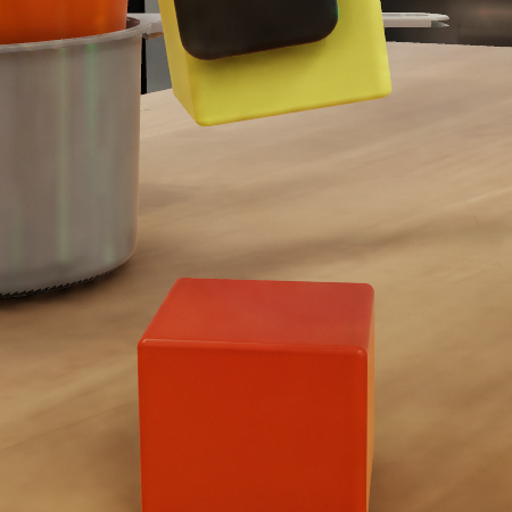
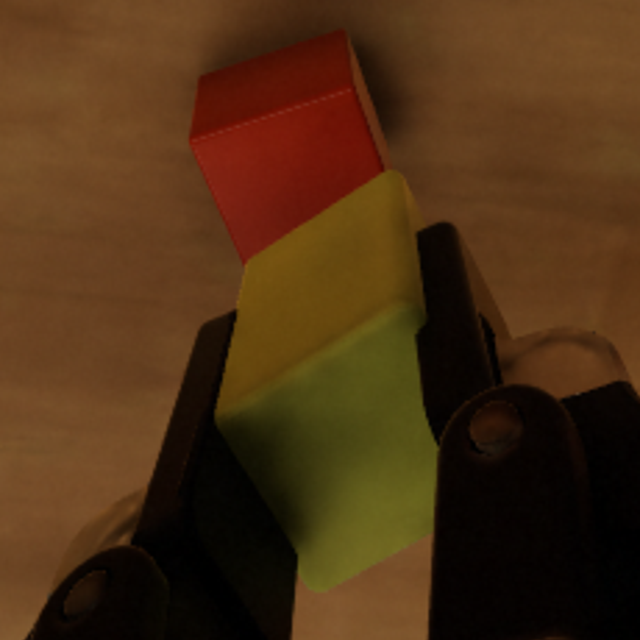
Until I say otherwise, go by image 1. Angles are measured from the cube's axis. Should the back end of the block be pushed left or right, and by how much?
Right, 7°

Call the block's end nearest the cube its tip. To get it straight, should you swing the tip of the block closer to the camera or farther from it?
closer

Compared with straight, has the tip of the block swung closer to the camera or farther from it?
farther

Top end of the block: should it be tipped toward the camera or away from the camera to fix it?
away

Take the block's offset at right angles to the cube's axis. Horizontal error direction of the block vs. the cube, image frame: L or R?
R

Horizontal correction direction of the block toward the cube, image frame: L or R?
L

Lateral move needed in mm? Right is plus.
-2.9 mm

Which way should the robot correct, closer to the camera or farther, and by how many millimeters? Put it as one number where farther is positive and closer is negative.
-7.9 mm

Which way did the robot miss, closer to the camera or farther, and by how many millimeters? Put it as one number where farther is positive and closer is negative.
+7.9 mm

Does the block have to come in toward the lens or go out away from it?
in
